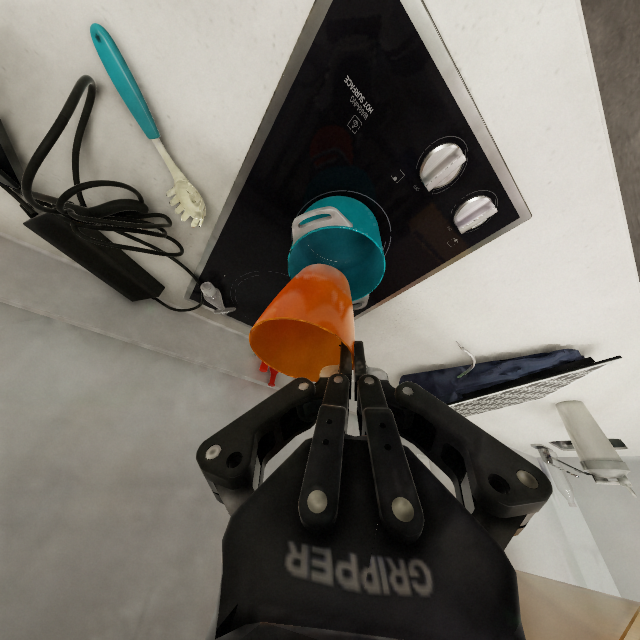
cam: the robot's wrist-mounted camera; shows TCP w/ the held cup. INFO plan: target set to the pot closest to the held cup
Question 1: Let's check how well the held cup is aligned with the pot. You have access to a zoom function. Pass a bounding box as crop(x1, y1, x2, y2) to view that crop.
crop(140, 110, 520, 490)
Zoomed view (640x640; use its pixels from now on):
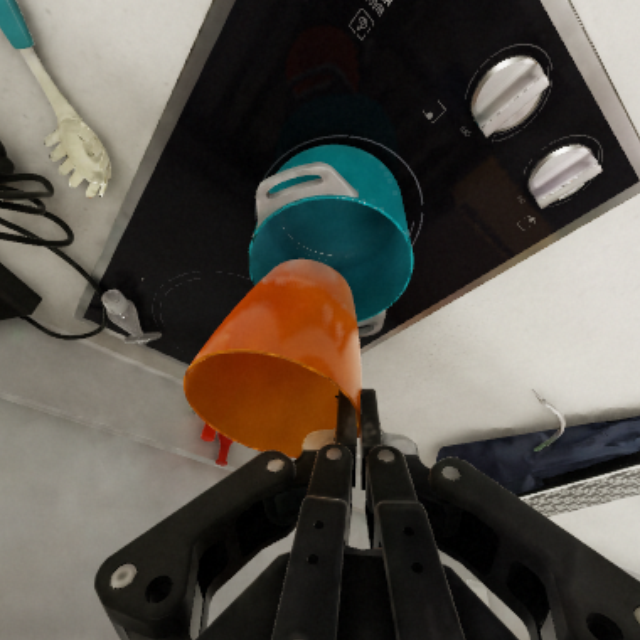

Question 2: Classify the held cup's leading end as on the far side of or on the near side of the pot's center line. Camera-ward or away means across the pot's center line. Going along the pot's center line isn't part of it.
Near side

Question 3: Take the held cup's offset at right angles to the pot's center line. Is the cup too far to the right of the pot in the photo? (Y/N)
N

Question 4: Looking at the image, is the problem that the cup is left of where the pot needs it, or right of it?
It's left of it.

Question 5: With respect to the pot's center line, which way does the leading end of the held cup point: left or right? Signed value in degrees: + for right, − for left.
8

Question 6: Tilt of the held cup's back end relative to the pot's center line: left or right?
Left

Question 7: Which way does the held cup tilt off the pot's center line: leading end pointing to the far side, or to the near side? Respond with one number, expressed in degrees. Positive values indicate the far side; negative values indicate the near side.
5

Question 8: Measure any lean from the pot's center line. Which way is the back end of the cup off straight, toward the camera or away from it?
Toward the camera, by 5°.
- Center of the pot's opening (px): (328, 272)
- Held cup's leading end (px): (308, 296)
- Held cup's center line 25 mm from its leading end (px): (298, 326)
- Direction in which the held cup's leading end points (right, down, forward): [0.22, -0.73, 0.65]
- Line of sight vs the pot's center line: 41 degrees
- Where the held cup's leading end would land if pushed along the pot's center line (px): (313, 241)
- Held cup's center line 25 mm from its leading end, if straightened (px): (304, 330)
